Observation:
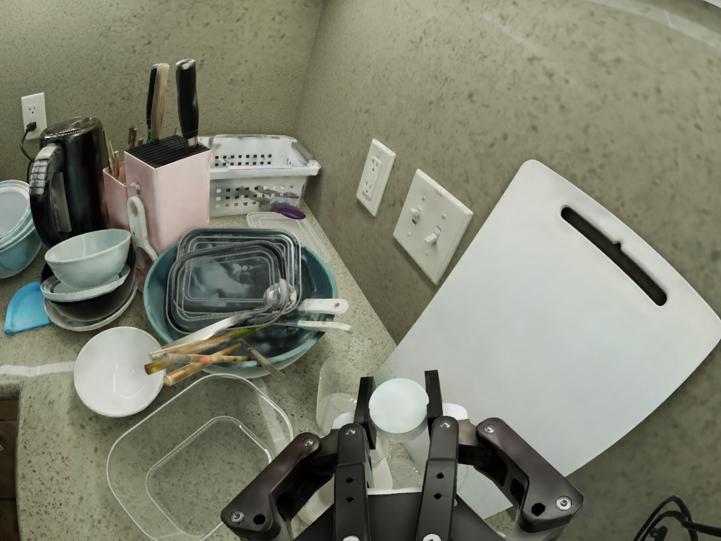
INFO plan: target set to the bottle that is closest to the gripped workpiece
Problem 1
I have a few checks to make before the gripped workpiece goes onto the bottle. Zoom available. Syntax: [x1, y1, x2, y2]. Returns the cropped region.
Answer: [300, 350, 440, 490]
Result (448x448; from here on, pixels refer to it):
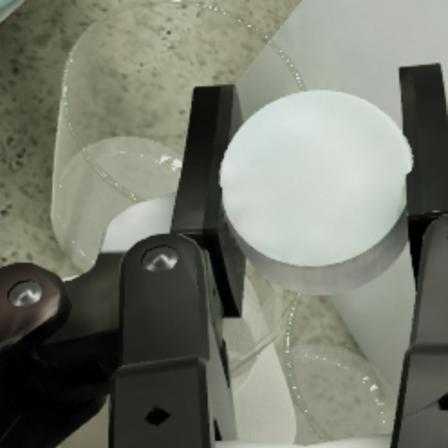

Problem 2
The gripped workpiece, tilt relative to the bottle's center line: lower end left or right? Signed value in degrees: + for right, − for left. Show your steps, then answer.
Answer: Lower end at x=324, y=209
10 mm back along its center line: x=319, y=190
If it were straight, that would be at x=346, y=182
The difference has a component of 25.9 px left
At about 5.95 px/mm, that's 25.9 / 5.95 = 4.4 mm
Its tail end leans asin(4.4 / 10) = 26° that way, so its lower end points right
Answer: 26

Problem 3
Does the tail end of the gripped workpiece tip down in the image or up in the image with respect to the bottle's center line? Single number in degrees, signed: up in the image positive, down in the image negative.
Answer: -7

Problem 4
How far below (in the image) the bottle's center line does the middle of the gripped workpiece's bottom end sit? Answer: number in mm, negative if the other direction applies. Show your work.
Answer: Lower end at x=324, y=209, bottle at x=223, y=301
Gap along the axis ≈ 38.2 mm
Pushed straight on, it lands at x=254, y=290
Its miss has a component of 13.1 px up in the image
Scale that way ≈ 4.64 px/mm
Offset = 13.1 / 4.64 = 2.8 mm
Answer: -2.8
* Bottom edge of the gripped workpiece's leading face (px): x=332, y=295
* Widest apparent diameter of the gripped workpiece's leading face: 184 px
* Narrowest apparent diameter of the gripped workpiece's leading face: 167 px
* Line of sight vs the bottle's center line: 26°
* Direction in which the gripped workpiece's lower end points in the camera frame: [0.19, 0.68, 0.70]
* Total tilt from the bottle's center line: 27°
